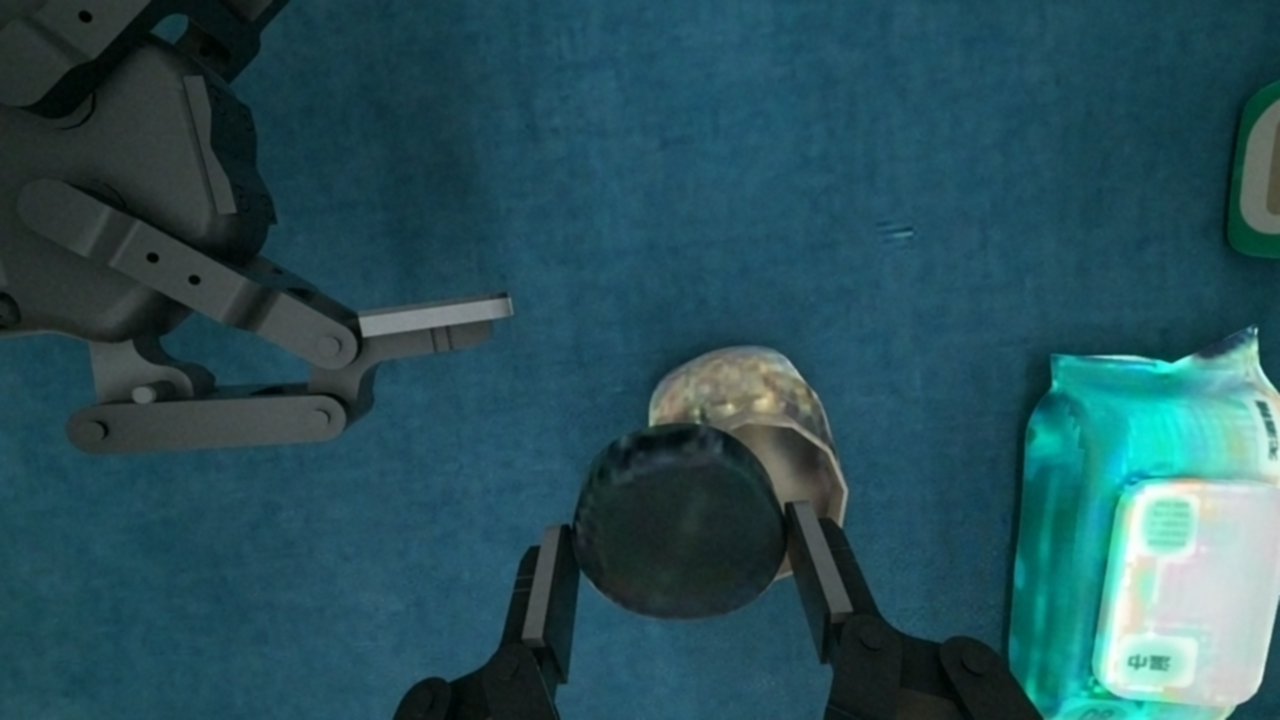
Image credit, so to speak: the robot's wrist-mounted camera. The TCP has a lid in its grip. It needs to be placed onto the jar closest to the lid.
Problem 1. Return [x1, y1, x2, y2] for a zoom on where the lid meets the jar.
[340, 200, 860, 720]
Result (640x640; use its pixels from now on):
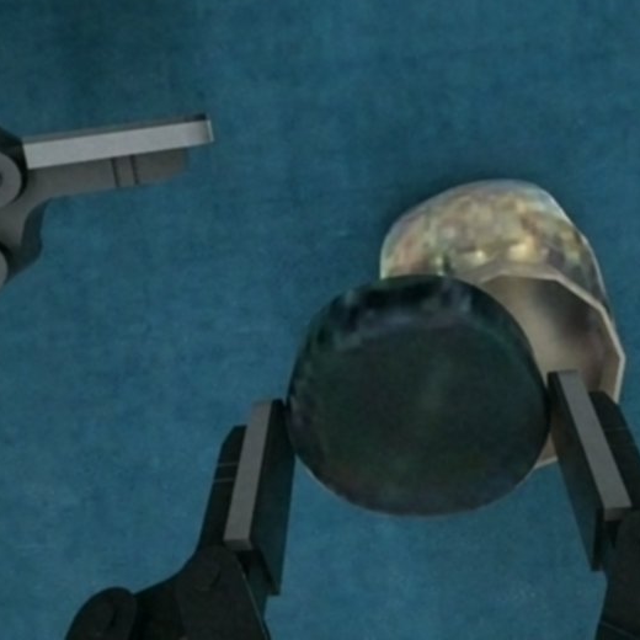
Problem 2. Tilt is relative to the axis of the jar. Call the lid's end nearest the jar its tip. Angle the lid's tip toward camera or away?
away
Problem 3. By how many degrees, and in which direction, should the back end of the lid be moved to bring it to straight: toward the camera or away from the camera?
16°, toward the camera
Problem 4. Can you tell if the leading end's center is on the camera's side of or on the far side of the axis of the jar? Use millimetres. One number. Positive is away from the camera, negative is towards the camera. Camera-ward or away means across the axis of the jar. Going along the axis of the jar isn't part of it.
-10.8
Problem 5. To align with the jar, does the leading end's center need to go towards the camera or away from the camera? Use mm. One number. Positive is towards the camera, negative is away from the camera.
-10.8
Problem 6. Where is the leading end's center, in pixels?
(416, 384)
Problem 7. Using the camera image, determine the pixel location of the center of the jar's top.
(516, 373)
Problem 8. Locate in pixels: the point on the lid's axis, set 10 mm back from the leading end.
(418, 412)
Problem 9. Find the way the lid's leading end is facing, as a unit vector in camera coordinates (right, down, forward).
[0.01, -0.42, 0.91]
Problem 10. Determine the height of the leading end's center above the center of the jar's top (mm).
15.5 mm
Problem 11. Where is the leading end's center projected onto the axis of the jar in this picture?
(527, 399)
